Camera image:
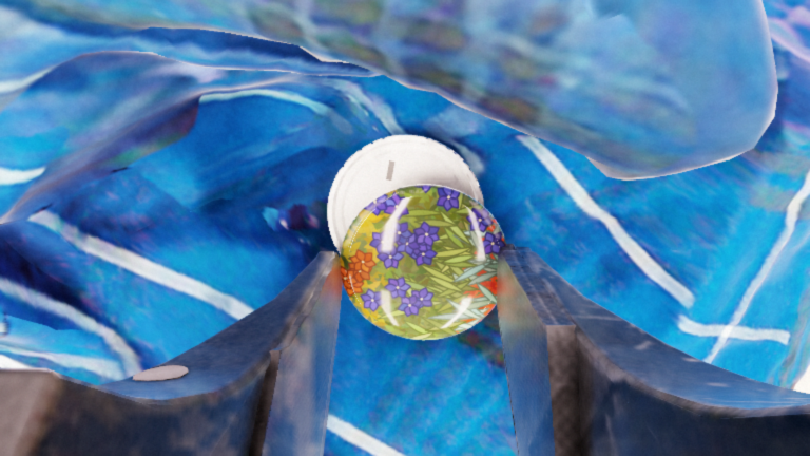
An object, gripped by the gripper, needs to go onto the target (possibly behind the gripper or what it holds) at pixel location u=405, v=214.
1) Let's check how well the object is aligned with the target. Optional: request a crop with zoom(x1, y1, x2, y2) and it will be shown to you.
zoom(240, 40, 610, 410)
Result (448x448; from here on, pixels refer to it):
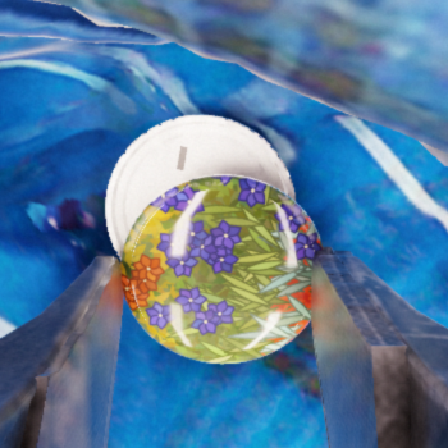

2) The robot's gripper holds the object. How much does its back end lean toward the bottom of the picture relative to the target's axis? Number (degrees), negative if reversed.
9

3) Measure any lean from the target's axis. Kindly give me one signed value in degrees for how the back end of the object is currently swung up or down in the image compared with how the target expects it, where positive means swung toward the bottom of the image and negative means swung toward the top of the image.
+9°

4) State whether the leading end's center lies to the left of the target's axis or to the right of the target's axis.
right

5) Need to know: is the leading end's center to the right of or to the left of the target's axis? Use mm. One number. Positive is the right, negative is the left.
5.1

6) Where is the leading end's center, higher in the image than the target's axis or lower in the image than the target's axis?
lower

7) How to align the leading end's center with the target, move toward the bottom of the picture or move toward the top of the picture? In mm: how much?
up, 11.9 mm
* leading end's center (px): (223, 271)
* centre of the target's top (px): (200, 212)
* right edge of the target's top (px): (297, 212)
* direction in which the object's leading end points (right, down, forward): [0.03, -0.36, 0.93]

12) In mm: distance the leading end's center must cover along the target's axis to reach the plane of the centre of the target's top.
Can't tell exactly when looking along the axis: about 0 to 8 mm. A look from the side would settle it.
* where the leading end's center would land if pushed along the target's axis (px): (223, 265)
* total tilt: 9°
